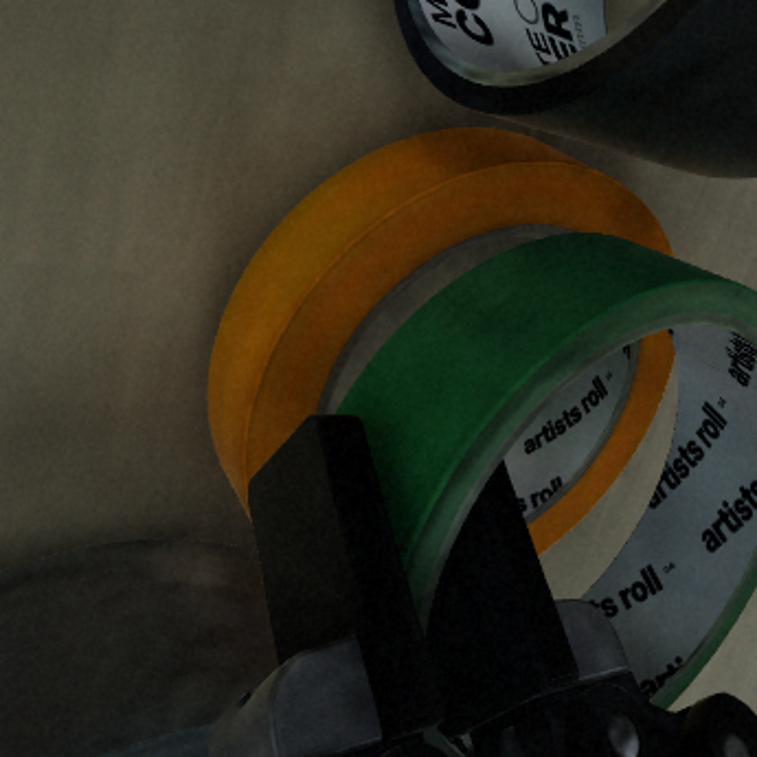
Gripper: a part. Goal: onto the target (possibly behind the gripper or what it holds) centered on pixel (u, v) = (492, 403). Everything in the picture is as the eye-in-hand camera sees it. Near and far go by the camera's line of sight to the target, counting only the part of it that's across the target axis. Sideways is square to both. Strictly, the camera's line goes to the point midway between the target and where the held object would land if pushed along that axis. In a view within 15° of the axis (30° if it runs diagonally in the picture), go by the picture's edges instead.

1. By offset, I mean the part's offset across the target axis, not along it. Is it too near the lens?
Yes
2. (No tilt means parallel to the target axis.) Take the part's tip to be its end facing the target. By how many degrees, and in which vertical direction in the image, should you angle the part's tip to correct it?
6° up
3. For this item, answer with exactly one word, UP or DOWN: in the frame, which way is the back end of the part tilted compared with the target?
UP
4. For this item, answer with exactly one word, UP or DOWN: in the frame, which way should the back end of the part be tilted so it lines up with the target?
DOWN
